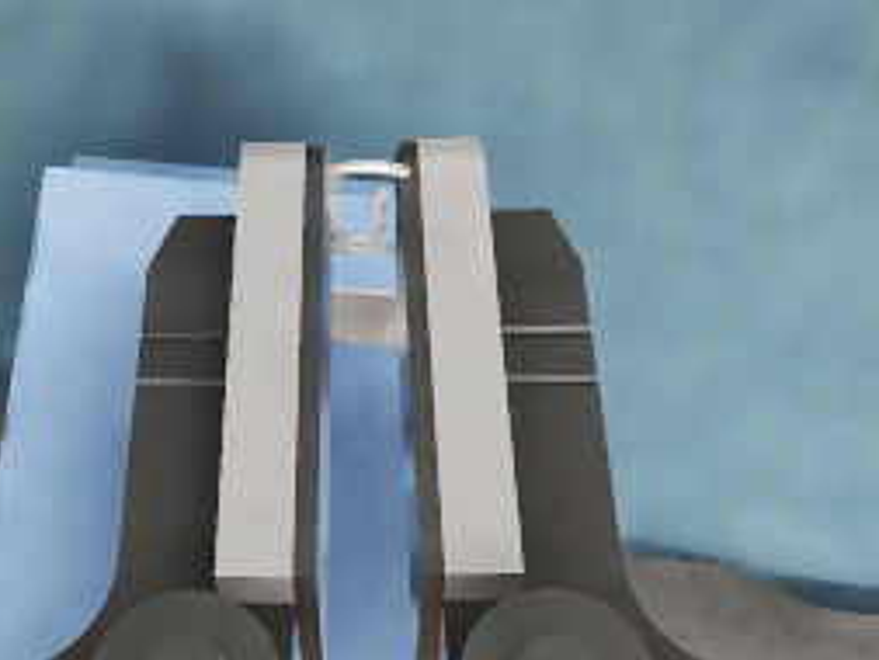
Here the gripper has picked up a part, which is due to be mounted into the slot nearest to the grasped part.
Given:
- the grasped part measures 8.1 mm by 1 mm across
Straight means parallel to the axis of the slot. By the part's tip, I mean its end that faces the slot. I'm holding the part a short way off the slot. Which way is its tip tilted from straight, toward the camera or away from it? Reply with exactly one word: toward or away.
away

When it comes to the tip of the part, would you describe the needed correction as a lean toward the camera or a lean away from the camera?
Toward

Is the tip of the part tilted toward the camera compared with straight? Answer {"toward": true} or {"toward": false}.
{"toward": false}

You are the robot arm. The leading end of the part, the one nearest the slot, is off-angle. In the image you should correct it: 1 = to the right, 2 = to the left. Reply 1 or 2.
2

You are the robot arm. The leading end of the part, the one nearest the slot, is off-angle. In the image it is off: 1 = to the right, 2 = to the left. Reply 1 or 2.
1

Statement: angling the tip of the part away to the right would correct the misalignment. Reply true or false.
false

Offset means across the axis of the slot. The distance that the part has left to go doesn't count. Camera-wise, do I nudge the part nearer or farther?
nearer

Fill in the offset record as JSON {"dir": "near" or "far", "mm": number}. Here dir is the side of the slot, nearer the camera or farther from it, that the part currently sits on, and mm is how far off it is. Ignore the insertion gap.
{"dir": "far", "mm": 2}
